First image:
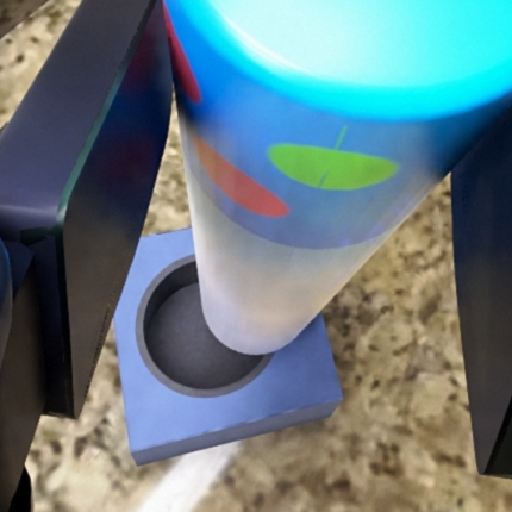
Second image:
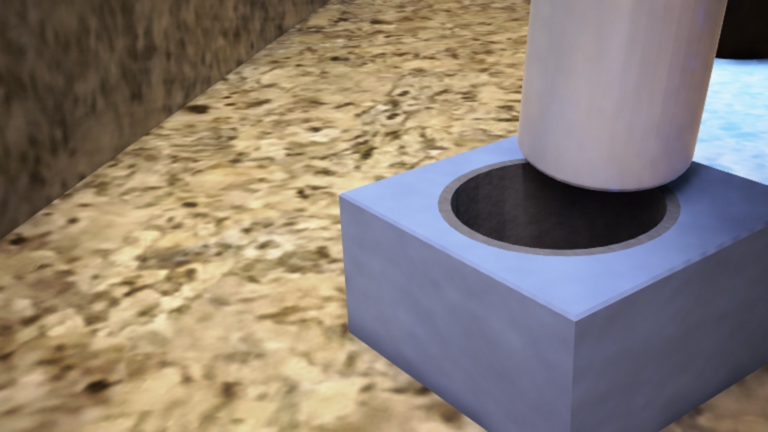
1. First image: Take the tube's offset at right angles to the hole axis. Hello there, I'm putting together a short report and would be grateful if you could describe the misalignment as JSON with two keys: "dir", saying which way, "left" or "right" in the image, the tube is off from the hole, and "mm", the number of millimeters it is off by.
{"dir": "right", "mm": 14}
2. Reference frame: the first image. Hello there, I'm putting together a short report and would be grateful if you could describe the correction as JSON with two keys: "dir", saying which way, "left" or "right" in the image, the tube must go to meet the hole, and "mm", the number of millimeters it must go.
{"dir": "left", "mm": 14}
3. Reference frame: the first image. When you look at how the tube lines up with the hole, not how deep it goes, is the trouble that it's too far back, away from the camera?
Yes
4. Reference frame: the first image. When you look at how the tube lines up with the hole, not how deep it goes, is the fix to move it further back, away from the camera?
No
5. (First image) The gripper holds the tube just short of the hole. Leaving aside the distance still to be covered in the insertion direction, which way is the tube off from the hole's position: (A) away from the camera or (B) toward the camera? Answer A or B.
A
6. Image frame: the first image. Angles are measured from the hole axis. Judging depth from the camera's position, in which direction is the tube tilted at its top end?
Toward the camera's position
